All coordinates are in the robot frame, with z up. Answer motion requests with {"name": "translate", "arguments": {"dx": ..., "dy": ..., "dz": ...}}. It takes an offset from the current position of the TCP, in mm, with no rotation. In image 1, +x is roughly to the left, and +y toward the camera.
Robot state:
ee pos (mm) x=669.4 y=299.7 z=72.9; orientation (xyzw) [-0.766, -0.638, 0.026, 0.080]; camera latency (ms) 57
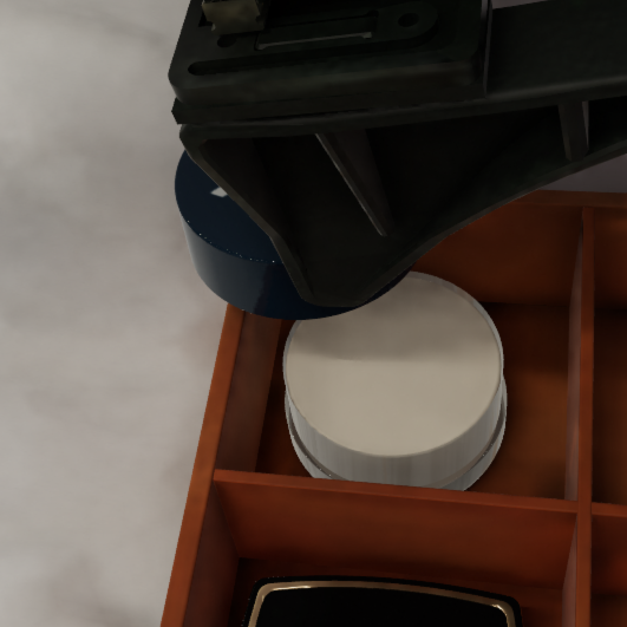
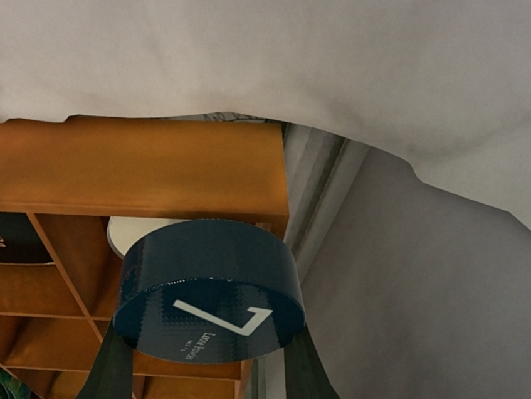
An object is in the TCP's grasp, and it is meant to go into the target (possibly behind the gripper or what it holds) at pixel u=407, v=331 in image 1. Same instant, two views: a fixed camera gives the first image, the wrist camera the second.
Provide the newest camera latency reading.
57 ms
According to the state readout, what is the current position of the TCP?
x=669.4 y=299.7 z=72.9
